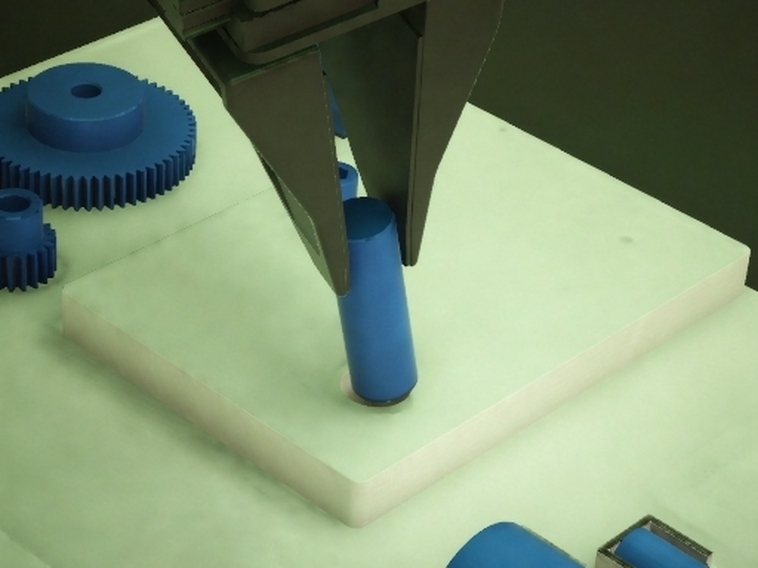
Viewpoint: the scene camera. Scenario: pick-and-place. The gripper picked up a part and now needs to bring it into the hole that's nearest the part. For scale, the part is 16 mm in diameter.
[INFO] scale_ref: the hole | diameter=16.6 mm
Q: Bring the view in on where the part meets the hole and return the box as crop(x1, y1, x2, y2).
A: crop(190, 140, 550, 500)
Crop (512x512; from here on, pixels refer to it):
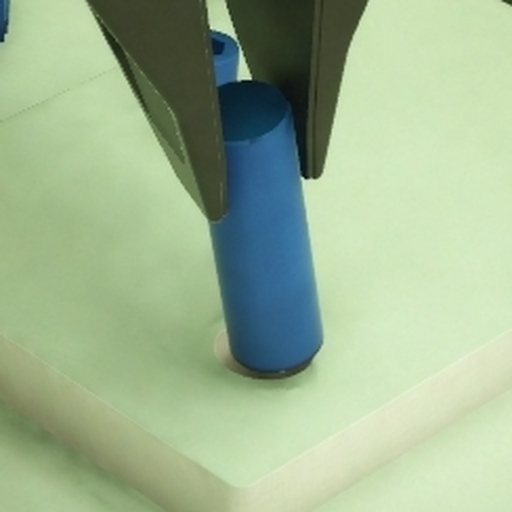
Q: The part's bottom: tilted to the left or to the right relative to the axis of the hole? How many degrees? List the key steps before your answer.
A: Bottom at (276,341)
50 mm back along its center line: (240,110)
If it were straight, that would be at (297,85)
The difference has a component of 55.2 px to the left
At about 6.34 px/mm, that's 55.2 / 6.34 = 8.7 mm
Its tail end leans asin(8.7 / 50) = 10° that way, so its bottom points to the right
Final answer: Right, 10°
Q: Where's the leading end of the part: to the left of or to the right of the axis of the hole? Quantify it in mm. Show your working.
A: Bottom at (276,341), hole at (264,348)
Gap along the axis ≈ 4.4 mm
Pushed straight in, it lands at (275,363)
Its miss has a component of 12.0 px to the right
Scale that way ≈ 5.96 px/mm
Offset = 12.0 / 5.96 = 2.0 mm
Final answer: Right, 2.0 mm
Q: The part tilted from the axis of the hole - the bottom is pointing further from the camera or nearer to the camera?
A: Further
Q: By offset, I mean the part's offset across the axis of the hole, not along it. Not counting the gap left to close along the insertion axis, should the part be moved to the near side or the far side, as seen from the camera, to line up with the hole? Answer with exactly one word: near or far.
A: far
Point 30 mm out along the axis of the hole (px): (276,200)
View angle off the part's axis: 47°
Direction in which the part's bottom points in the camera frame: [0.12, 0.75, 0.65]
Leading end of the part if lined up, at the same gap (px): (265,327)
